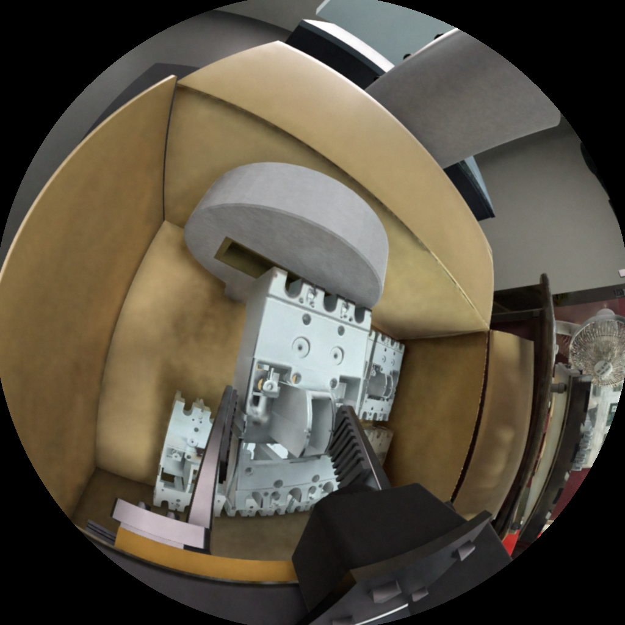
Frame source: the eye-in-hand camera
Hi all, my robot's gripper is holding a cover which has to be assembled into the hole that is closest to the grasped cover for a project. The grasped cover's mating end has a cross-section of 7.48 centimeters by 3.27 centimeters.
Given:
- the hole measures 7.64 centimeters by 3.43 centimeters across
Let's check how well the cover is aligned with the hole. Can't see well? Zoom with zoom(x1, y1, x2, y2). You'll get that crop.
zoom(130, 100, 520, 490)
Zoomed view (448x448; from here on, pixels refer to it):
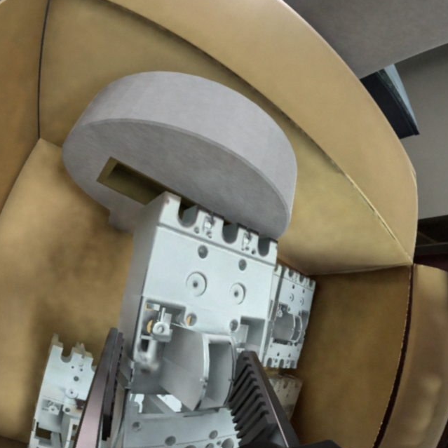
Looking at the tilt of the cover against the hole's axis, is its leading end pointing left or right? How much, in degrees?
6 degrees left
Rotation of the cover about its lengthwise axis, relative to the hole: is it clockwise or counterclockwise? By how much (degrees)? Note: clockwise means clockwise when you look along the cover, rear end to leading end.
1 degree counterclockwise
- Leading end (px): [212, 225]
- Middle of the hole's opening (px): [168, 204]
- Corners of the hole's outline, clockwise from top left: [117, 162], [236, 227], [204, 233], [103, 183]
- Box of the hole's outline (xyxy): [103, 162, 236, 233]
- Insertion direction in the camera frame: [0.27, -0.92, 0.28]
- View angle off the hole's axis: 68 degrees
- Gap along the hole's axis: 5.3 mm
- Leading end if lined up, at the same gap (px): [165, 212]
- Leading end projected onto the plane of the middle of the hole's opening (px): [214, 216]
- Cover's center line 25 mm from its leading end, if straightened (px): [199, 267]
